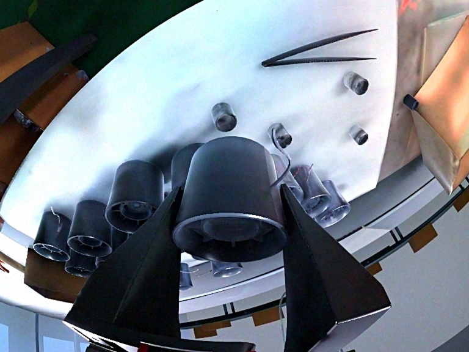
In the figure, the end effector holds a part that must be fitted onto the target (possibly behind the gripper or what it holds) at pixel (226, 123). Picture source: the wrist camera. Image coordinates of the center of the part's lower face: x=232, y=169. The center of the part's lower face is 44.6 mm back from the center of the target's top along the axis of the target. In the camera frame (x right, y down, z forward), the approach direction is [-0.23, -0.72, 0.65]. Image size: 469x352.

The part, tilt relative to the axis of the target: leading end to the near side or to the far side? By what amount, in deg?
4 deg to the far side

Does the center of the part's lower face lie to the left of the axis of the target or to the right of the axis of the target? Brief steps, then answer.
Leading end at x=232, y=169, target at x=226, y=123
Gap along the axis ≈ 44.6 mm
Pushed straight on, it lands at x=219, y=129
Its miss has a component of 8.0 px left
Scale that way ≈ 1.29 px/mm
Offset = 8.0 / 1.29 = 6.2 mm
Final answer: left

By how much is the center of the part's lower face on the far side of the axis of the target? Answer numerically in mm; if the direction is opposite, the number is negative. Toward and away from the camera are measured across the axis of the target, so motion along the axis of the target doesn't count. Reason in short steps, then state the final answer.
Leading end at x=232, y=169, target at x=226, y=123
Gap along the axis ≈ 44.6 mm
Pushed straight on, it lands at x=219, y=129
Its miss has a component of 3.8 px to the far side
Scale that way ≈ 1.05 px/mm
Offset = 3.8 / 1.05 = 3.6 mm
Final answer: +3.6

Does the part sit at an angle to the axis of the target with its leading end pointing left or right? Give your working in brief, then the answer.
Leading end at x=232, y=169
50 mm back along its center line: x=230, y=244
If it were straight, that would be at x=255, y=242
The difference has a component of 24.0 px left
At about 2.07 px/mm, that's 24.0 / 2.07 = 11.6 mm
Its back end leans asin(11.6 / 50) = 13° that way, so its leading end points right
Final answer: right
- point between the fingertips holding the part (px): x=231, y=204
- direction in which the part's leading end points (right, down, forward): [0.01, -0.74, 0.67]
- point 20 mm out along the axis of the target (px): x=231, y=138
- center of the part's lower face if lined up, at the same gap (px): x=240, y=162
